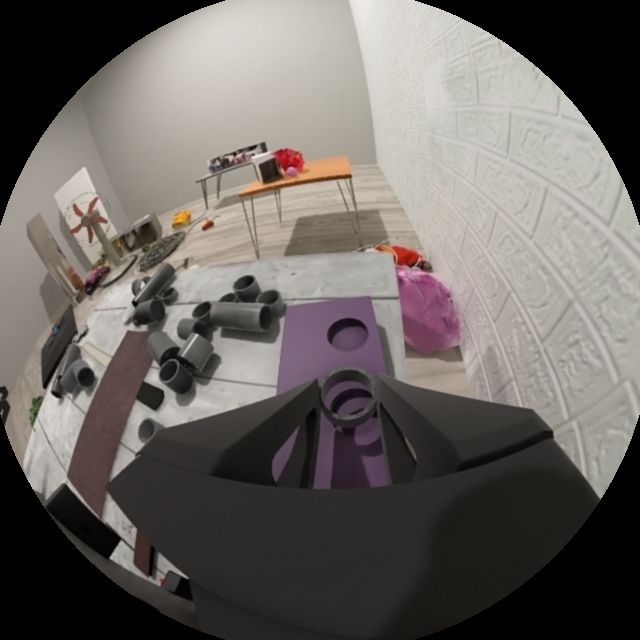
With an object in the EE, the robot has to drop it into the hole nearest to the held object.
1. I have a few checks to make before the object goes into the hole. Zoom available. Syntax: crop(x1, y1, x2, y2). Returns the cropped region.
crop(300, 320, 420, 440)
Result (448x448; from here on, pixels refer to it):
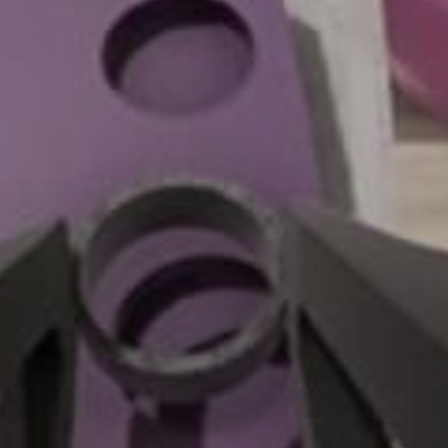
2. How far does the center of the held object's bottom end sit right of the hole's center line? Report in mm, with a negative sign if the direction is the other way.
-2.4
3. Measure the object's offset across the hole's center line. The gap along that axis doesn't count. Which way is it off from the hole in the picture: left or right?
Left
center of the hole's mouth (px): (204, 340)
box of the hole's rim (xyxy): [109, 254, 300, 431]
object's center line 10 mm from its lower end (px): (177, 270)
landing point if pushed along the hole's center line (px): (188, 340)
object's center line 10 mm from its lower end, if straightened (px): (177, 275)
